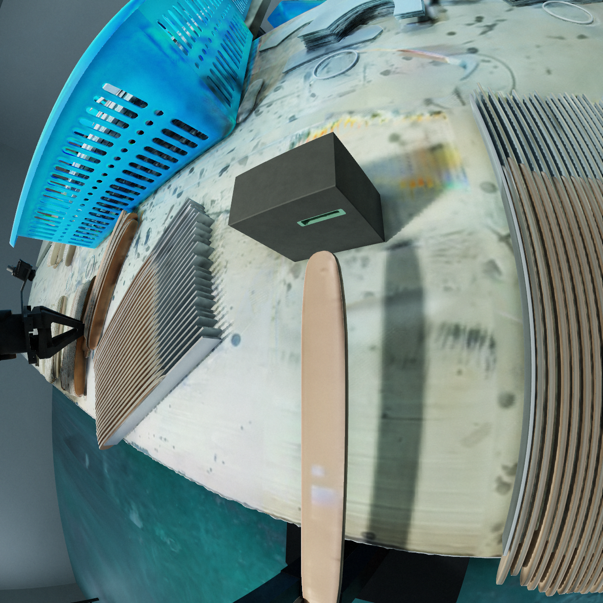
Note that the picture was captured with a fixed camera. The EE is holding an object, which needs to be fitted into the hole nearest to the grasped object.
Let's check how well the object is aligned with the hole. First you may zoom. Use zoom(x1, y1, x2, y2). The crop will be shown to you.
zoom(140, 190, 420, 470)
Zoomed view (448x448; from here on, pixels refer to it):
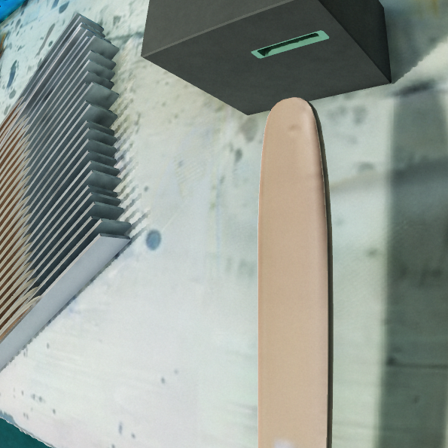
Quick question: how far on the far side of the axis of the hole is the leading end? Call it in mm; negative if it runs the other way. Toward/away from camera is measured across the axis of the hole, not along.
2
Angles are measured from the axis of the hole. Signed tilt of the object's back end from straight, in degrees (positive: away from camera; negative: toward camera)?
+3°
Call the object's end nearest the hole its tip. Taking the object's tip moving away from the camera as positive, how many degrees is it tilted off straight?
-3°
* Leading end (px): [291, 100]
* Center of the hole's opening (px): [289, 44]
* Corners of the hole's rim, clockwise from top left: [256, 50], [316, 32], [323, 39], [263, 56]
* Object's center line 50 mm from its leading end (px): [294, 278]
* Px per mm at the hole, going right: 3.4
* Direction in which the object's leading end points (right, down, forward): [-0.01, -0.98, 0.21]
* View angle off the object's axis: 68°
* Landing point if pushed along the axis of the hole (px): [291, 48]
